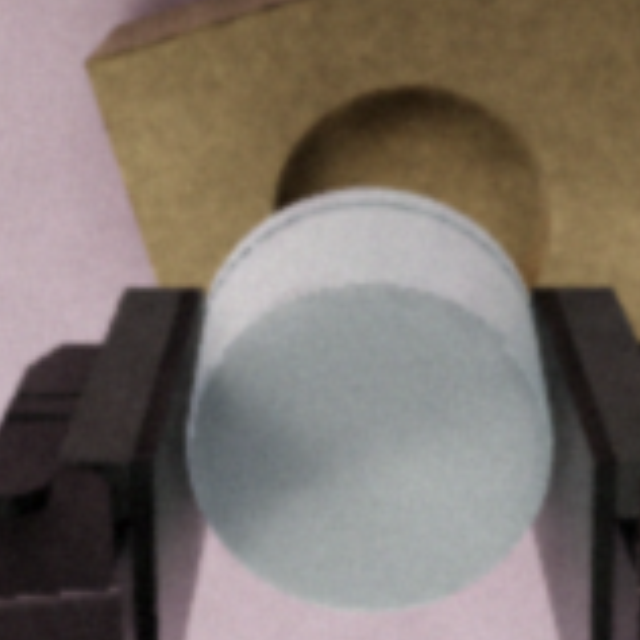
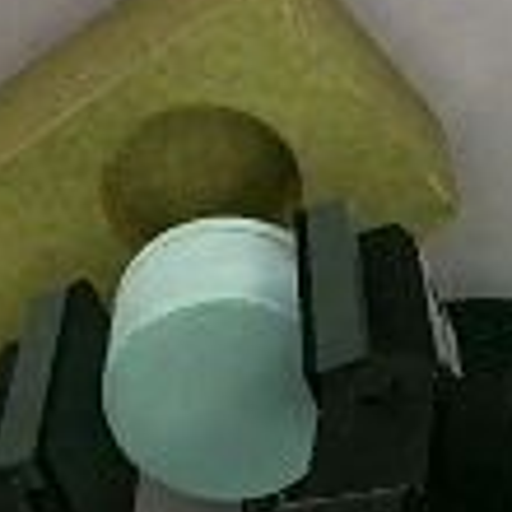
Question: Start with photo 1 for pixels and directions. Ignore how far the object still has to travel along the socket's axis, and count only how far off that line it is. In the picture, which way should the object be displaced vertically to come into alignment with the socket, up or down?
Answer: Up
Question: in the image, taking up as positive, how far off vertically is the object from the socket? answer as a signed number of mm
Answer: -1.6 mm
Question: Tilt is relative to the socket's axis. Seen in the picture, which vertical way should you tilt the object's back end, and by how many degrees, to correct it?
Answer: Up, 8°
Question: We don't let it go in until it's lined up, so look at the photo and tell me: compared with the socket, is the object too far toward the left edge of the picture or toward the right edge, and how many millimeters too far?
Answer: Toward the left edge, 4.8 mm
